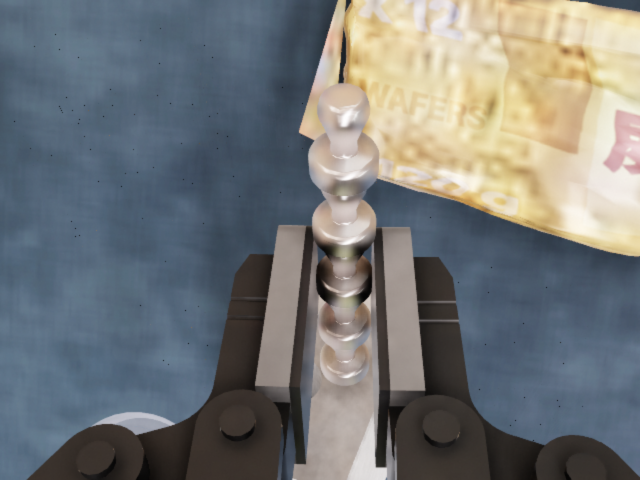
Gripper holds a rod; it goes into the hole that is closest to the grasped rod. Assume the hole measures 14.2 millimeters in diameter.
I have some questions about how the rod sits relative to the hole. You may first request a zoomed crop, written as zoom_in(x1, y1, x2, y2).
zoom_in(260, 220, 520, 480)
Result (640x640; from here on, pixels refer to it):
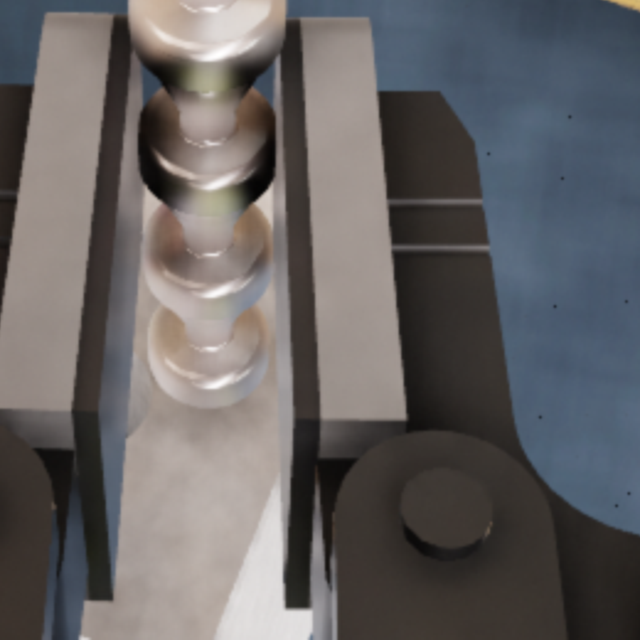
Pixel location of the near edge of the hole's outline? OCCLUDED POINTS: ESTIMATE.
(79, 455)
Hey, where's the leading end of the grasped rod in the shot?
(208, 357)
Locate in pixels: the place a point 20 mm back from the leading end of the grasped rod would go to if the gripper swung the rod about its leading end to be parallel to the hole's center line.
(207, 212)
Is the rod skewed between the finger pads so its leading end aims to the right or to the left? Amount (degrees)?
0 degrees
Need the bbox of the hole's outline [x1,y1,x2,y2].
[5, 334, 151, 455]
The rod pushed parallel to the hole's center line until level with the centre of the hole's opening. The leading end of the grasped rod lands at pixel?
(209, 422)
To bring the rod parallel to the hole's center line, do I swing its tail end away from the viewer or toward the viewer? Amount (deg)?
8 degrees away
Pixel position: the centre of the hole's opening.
(78, 392)
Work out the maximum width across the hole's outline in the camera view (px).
147
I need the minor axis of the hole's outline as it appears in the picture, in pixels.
121
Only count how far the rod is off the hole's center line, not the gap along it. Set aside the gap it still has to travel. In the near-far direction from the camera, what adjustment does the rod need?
Move it farther from the camera.
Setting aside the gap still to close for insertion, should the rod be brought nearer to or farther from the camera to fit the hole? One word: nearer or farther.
farther
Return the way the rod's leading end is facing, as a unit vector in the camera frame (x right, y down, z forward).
[0.03, 0.62, 0.79]
